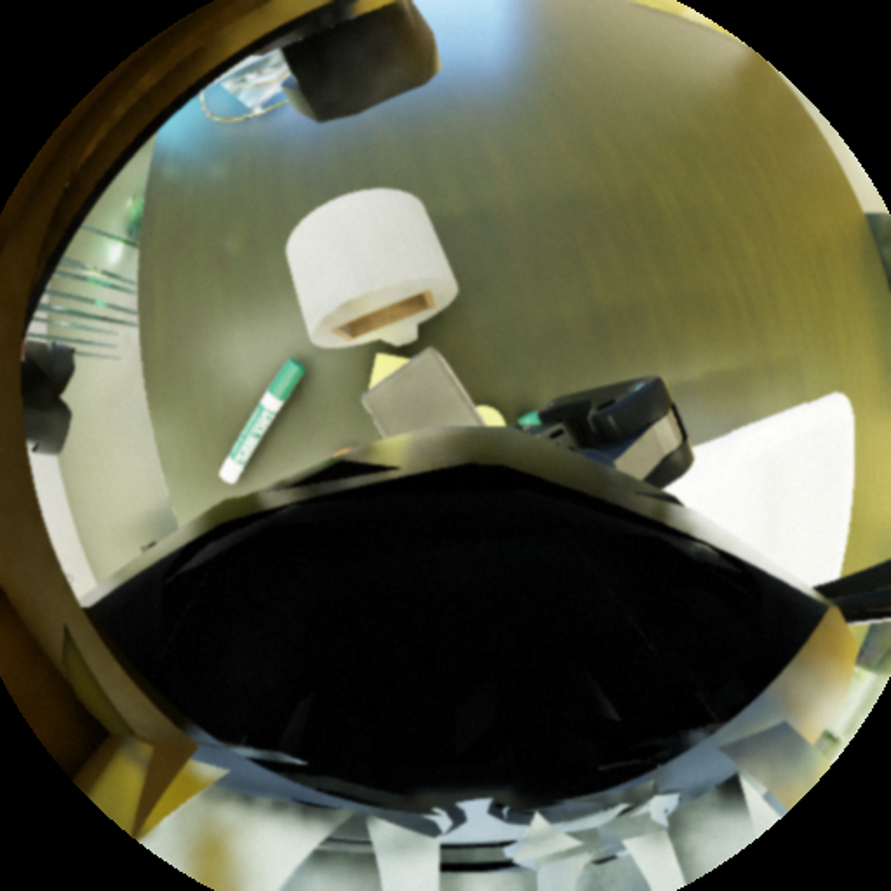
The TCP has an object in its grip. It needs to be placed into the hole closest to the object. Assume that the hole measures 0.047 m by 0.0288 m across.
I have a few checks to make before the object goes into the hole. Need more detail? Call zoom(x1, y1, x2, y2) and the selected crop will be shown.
zoom(250, 260, 440, 450)
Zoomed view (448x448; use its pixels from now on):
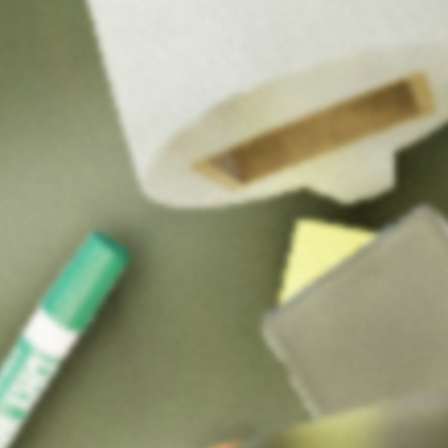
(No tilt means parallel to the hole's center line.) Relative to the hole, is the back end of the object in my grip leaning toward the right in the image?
Yes
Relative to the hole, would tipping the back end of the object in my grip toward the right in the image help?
No
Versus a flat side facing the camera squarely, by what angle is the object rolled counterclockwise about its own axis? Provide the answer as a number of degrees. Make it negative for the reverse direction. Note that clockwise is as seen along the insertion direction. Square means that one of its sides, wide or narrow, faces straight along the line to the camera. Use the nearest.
10
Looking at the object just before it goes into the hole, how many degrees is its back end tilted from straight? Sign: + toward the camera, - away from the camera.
+10°
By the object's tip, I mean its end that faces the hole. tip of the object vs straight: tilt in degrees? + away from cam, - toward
+10°
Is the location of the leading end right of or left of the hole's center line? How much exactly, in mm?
left, 2.2 mm
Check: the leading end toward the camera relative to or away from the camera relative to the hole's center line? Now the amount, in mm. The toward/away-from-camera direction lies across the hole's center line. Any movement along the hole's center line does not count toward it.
Can't tell exactly from this view: probably between 2.0 mm toward and 12.0 mm away. I'd look again from closer, or from another side.
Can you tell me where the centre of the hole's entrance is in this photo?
(319, 134)
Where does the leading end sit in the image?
(357, 269)
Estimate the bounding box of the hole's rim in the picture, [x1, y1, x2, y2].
[204, 78, 421, 184]
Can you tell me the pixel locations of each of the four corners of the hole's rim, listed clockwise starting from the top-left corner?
(204, 161), (409, 78), (421, 114), (243, 184)
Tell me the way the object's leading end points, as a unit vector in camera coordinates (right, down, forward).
[-0.53, -0.85, 0.06]
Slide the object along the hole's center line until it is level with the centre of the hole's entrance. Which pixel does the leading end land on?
(312, 145)
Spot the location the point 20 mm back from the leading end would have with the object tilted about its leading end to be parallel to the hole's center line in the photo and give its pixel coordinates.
(387, 350)
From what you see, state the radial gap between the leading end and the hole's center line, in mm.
6.4 mm
